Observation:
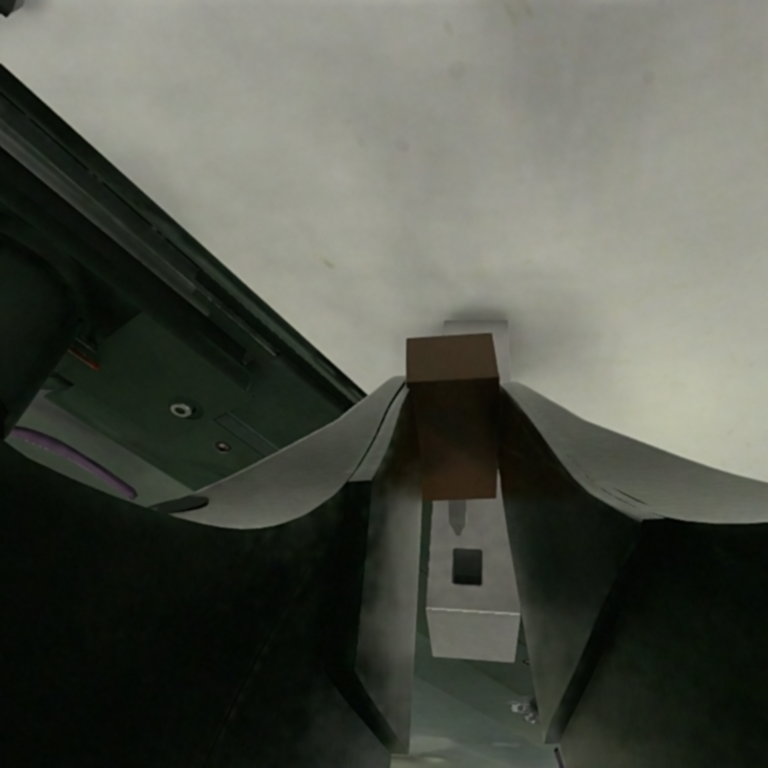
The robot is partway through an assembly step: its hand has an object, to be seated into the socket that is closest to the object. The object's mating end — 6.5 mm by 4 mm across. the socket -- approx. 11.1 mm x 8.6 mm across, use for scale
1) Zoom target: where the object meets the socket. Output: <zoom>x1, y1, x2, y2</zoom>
<zoom>330, 430, 610, 710</zoom>
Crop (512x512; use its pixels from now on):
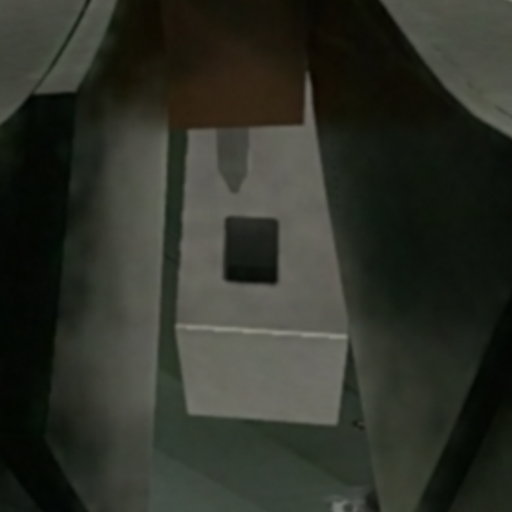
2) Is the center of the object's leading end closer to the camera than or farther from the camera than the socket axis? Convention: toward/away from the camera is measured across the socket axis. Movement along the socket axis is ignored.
Closer
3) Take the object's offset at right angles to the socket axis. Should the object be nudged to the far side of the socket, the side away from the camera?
Yes
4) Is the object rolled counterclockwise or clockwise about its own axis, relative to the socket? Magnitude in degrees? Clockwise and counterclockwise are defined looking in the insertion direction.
Counterclockwise, 4.8°
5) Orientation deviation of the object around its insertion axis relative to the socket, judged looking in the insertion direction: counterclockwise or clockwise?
counterclockwise
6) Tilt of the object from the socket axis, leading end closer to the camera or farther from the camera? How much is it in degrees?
Closer, 5.4°
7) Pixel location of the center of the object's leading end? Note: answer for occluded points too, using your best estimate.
[234, 182]
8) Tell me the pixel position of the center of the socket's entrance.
[251, 249]
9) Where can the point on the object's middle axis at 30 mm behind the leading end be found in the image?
[227, 29]
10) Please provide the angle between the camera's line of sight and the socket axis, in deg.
26.1°
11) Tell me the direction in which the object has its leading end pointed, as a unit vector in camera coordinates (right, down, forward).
[0.11, 0.75, 0.66]
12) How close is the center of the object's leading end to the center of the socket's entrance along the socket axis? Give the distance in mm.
31.3 mm
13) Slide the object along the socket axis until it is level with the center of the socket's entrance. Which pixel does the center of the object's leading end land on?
[238, 284]
